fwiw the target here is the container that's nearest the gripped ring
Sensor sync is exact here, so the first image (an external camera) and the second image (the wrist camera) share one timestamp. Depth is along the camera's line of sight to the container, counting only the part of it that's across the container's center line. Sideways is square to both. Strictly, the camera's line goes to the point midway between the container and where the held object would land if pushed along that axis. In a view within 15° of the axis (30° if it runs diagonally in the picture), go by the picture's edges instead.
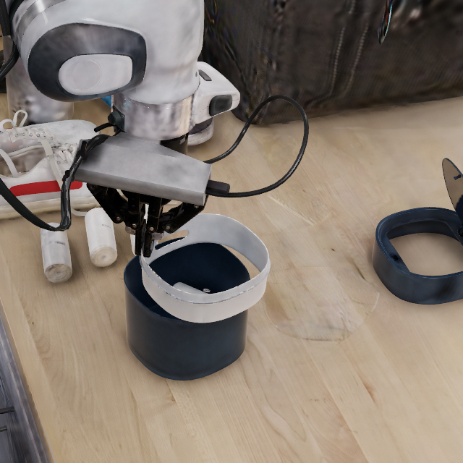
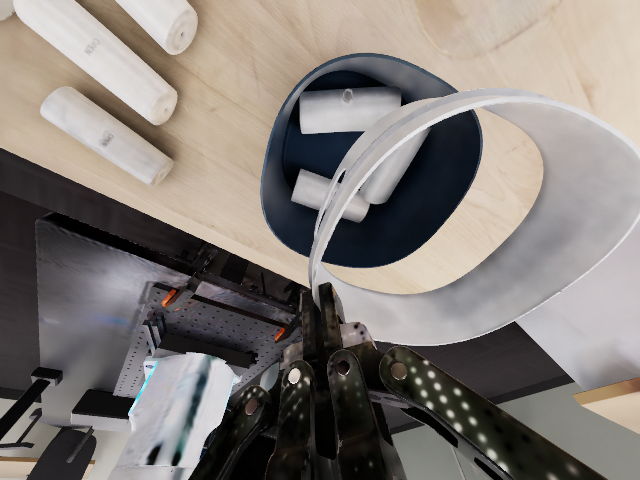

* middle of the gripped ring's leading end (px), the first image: (204,281)
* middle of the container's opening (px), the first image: (186,277)
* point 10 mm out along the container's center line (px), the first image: (186,270)
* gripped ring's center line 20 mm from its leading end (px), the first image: (204,267)
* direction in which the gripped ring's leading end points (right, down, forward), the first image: [-0.05, 0.78, 0.63]
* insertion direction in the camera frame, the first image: [-0.03, 0.77, 0.64]
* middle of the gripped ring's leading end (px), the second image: (419,225)
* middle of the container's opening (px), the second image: (364,193)
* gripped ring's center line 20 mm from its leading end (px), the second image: (434,245)
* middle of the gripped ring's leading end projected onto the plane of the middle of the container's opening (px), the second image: (407,209)
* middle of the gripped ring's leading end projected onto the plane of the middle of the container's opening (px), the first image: (203,294)
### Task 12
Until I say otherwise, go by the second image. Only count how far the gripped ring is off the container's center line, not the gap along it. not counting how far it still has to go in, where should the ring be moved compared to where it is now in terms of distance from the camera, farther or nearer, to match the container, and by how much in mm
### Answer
nearer, 30 mm
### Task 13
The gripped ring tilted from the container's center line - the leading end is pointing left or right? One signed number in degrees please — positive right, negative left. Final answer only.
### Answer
-1
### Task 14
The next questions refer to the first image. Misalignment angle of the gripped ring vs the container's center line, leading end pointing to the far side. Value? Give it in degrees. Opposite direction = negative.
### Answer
-1
